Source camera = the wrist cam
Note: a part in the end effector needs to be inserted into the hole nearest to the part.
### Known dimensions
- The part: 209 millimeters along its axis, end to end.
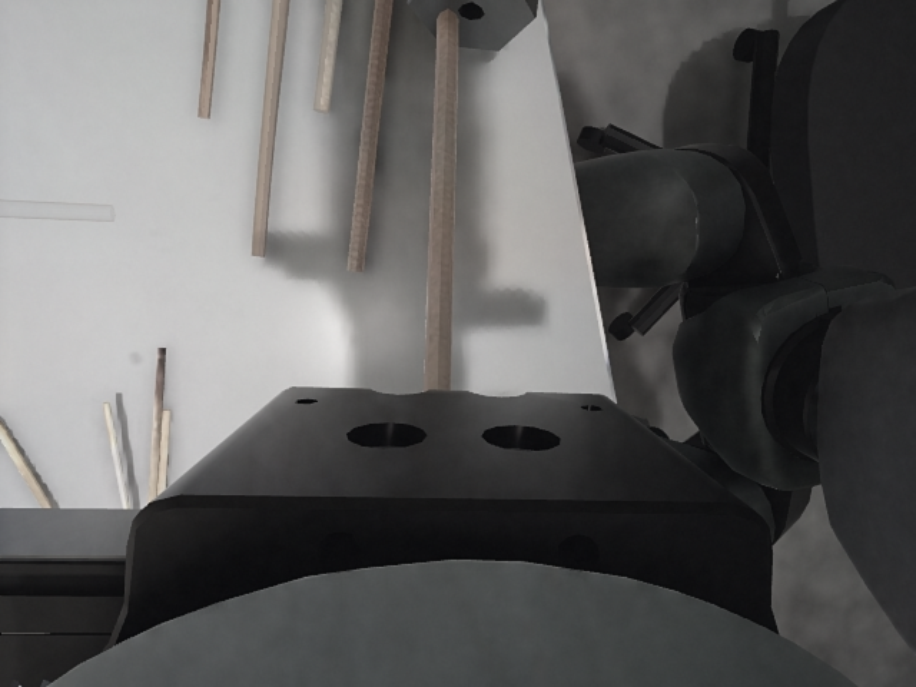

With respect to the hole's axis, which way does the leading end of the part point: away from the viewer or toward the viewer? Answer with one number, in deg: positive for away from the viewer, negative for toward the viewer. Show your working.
If it were straight, the part would be seen about 53° from end-on
It's seen about 40° from end-on
Its back end leans 53 - 40 = 13° toward the viewer, so its leading end points away from the viewer
Final answer: 13
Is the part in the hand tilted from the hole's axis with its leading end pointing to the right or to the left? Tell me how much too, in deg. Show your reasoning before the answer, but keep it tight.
Leading end at [447, 18]
50 mm back along its center line: [444, 142]
If it were straight, that would be at [430, 160]
The difference has a component of 12.1 px to the right
At about 3.17 px/mm, that's 12.1 / 3.17 = 3.8 mm
Its back end leans asin(3.8 / 50) = 4° that way, so its leading end points to the left
Final answer: 4° left
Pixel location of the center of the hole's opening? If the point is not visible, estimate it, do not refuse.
[471, 11]
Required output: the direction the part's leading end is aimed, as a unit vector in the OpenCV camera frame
[0.01, -0.95, 0.31]
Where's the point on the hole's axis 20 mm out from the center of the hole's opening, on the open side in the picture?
[465, 67]
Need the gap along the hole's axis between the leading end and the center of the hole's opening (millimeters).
3.4
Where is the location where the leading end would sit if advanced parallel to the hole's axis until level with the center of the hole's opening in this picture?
[448, 9]
